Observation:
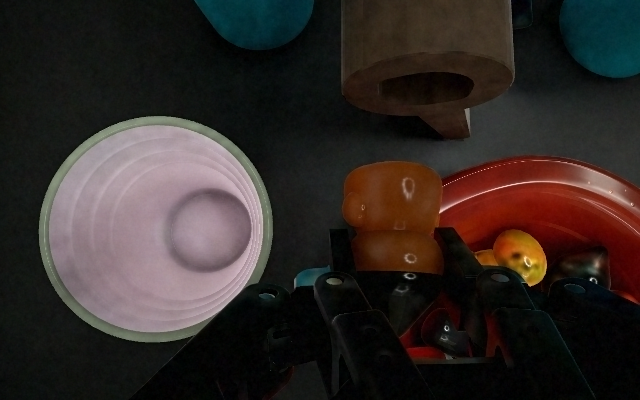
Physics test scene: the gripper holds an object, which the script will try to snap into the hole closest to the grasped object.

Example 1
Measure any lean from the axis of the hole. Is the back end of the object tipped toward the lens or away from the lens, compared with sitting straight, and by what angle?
Toward the lens, 7°

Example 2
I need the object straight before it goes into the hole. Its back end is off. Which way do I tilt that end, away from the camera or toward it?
Away from the camera.

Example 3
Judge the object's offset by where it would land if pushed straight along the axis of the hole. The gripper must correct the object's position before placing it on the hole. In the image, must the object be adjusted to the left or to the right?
To the right

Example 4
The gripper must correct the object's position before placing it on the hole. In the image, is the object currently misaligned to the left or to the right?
To the left

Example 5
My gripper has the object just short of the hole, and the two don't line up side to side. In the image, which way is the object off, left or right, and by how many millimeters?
Left, 14 mm

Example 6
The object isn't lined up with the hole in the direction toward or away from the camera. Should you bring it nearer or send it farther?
Farther
